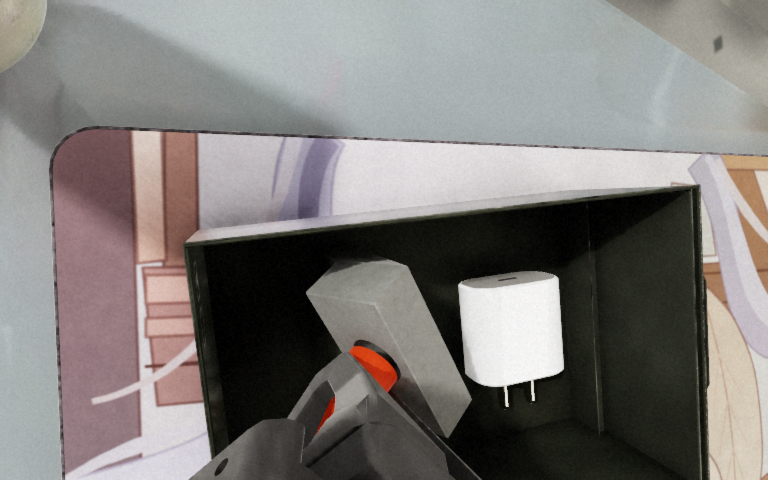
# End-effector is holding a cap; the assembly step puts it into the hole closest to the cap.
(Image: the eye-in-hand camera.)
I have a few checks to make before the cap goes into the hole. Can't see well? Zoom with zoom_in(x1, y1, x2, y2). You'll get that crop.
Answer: zoom_in(310, 310, 410, 410)
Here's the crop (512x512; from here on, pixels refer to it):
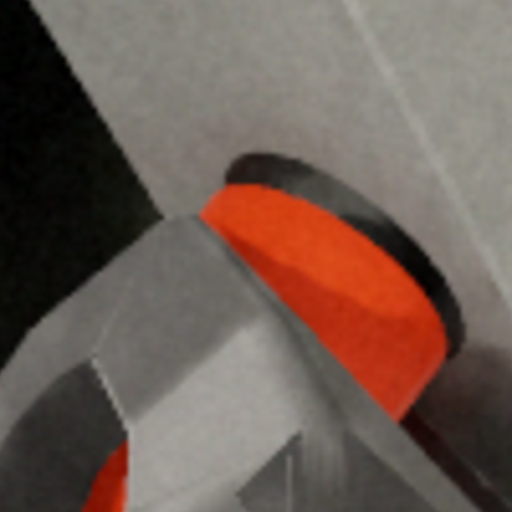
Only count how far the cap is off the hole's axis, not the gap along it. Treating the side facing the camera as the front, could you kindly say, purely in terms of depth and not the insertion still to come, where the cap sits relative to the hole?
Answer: Behind it
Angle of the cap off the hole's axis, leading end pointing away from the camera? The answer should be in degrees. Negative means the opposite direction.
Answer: 0
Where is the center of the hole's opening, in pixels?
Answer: (341, 259)
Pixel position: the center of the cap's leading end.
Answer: (325, 280)
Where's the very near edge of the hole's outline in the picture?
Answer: (382, 208)
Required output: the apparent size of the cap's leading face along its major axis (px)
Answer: 282 px
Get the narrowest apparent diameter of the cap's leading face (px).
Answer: 112 px
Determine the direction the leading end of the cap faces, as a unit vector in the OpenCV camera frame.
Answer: [0.52, -0.64, 0.57]
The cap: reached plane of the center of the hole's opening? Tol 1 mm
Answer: Yes
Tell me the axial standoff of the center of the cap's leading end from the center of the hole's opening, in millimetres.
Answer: 1 mm
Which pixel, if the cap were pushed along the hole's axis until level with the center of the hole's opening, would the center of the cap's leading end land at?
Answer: (331, 272)
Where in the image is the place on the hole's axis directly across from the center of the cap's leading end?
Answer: (335, 267)
